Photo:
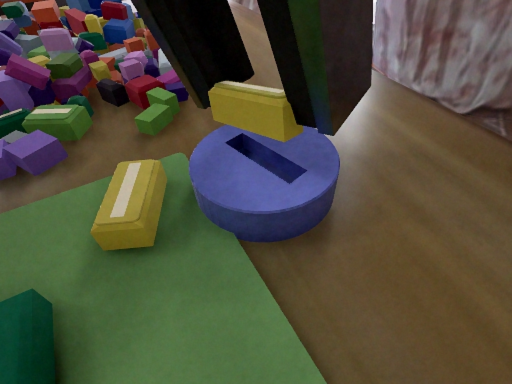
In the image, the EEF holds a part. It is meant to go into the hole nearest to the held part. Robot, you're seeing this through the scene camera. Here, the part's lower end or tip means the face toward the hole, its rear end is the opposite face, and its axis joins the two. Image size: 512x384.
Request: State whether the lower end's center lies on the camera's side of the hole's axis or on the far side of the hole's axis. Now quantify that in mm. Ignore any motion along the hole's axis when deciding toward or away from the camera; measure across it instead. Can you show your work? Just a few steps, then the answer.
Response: Lower end at (254, 125), hole at (263, 155)
Gap along the axis ≈ 15.6 mm
Pushed straight in, it lands at (256, 164)
Its miss has a component of 8.4 px towards the camera
Scale that way ≈ 1.79 px/mm
Offset = 8.4 / 1.79 = 4.7 mm
=> Camera's side, 4.7 mm
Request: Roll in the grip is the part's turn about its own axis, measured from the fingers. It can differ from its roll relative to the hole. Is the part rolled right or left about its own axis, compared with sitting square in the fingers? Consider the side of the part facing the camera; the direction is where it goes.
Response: Left
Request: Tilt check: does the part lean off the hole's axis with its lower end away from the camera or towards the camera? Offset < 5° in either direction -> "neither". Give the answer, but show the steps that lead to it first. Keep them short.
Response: If it were straight, the part would be seen about 58° from end-on
It's seen about 69° from end-on
Its rear end leans 69 - 58 = 11° away from the camera, so its lower end points towards the camera
=> Towards
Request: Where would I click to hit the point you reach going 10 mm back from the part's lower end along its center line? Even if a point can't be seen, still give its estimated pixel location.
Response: (250, 92)
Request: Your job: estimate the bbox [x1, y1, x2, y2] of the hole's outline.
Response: [224, 132, 307, 184]
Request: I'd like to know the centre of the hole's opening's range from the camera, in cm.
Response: 10.4 cm
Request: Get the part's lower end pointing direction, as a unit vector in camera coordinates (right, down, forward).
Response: [0.11, 0.82, 0.56]
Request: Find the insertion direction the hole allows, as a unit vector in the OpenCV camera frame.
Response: [0.05, 0.70, 0.71]
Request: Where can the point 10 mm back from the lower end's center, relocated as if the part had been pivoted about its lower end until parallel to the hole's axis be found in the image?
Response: (252, 95)
